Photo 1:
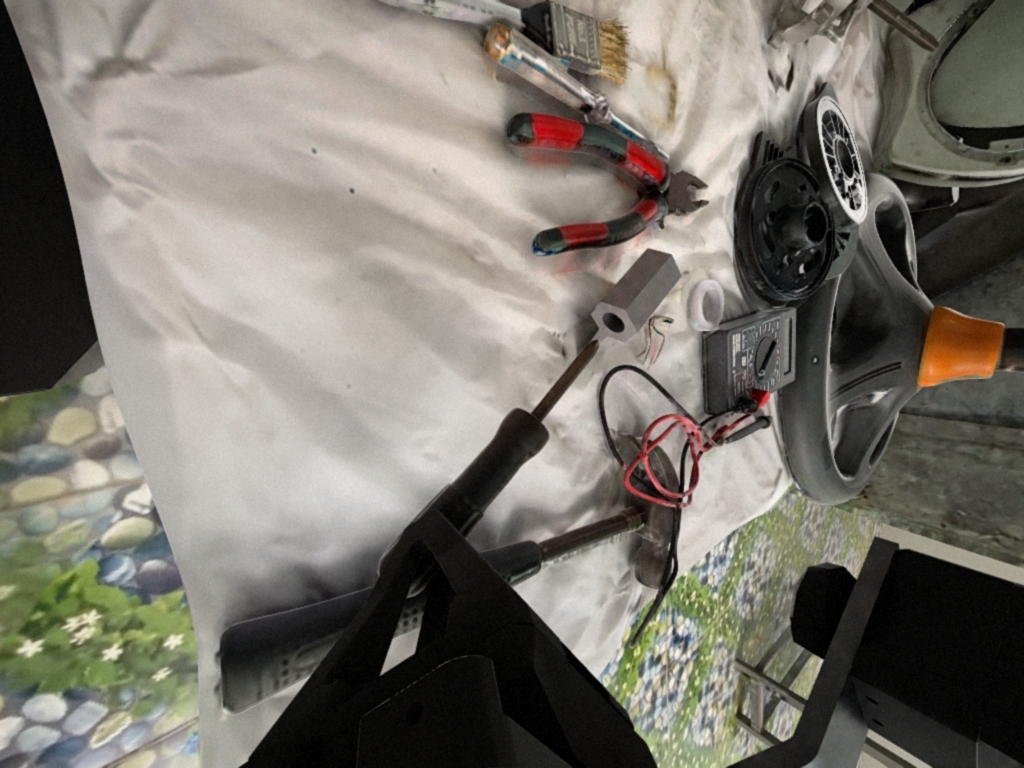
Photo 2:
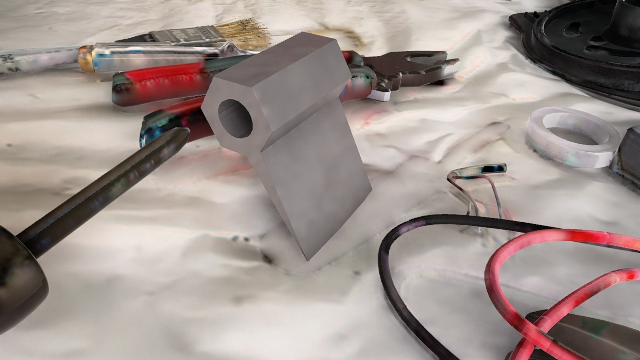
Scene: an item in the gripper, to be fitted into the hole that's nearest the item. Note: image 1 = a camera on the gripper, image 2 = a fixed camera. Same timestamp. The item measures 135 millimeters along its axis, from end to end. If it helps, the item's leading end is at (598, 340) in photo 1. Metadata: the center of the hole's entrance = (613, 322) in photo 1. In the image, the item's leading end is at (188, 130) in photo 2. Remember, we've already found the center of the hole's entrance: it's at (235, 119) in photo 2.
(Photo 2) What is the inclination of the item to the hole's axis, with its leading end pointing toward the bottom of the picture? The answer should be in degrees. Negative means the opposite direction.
-4
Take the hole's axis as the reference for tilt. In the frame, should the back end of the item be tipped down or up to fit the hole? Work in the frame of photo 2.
up
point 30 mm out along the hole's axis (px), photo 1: (578, 363)
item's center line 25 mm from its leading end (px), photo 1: (566, 378)
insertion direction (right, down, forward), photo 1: [0.62, -0.69, 0.37]
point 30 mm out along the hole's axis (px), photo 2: (155, 168)
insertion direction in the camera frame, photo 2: [0.52, -0.48, 0.71]
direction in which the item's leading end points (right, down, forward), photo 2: [0.49, -0.54, 0.68]
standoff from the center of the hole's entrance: 1.6 cm
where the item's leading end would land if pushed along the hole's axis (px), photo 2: (228, 106)
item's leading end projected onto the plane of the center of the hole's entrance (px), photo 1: (616, 318)
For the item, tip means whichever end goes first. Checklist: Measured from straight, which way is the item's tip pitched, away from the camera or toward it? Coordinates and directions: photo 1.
The tip is pitched 4° toward the camera.
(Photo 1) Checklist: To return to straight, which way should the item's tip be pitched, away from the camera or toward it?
The tip should be pitched 4° away from the camera.
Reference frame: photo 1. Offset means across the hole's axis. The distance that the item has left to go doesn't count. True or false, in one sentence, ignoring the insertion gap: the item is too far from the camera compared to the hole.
False, it is not too far from the camera.
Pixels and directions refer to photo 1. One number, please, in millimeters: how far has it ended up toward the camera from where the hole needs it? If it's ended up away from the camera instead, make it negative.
+4 mm
